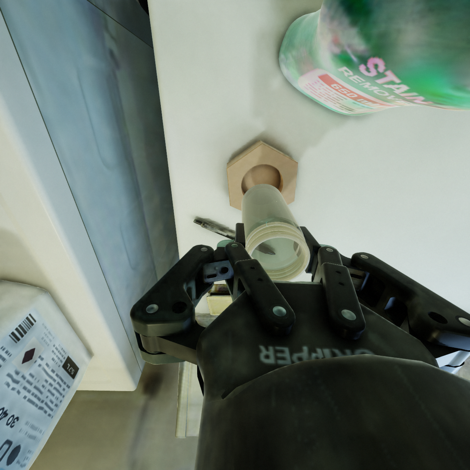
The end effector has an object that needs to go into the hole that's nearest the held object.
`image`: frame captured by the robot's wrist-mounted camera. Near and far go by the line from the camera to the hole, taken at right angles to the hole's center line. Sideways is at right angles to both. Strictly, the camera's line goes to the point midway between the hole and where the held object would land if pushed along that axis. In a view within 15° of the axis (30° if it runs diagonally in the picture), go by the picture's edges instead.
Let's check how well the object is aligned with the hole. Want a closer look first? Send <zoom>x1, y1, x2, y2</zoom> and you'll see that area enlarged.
<zoom>160, 110, 360, 310</zoom>
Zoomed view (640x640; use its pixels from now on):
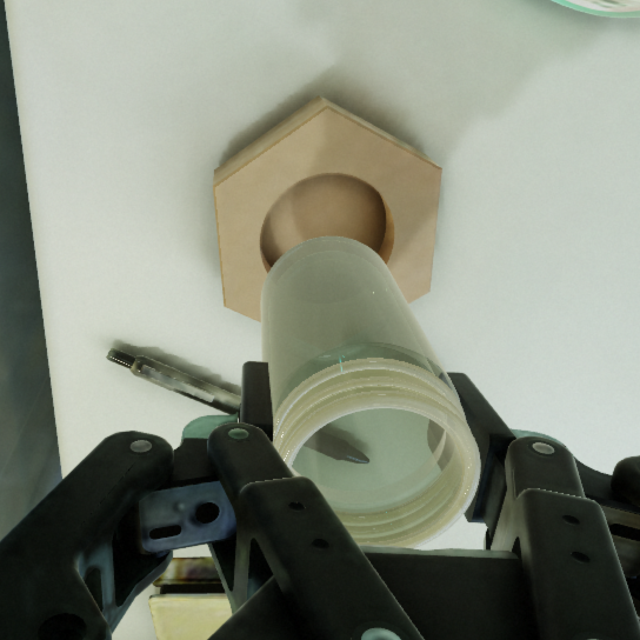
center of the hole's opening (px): (326, 242)
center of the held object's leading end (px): (326, 299)
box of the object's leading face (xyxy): [261, 235, 391, 356]
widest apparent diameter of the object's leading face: 131 px
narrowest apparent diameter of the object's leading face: 120 px
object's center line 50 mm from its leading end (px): (343, 362)
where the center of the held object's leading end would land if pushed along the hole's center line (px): (317, 268)
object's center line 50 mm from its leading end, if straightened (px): (348, 369)
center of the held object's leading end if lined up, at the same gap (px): (337, 270)
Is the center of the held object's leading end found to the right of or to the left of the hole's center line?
left
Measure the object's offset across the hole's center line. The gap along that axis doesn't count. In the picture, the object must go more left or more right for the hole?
More right
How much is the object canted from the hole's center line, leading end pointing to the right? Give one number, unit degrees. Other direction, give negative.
0.6
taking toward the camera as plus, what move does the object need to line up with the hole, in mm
+8.9 mm
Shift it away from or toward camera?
Toward
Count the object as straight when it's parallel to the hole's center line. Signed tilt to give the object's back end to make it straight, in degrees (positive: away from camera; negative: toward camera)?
+3.2°
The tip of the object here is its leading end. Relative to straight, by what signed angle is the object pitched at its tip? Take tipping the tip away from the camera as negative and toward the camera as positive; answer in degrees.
-3.2°
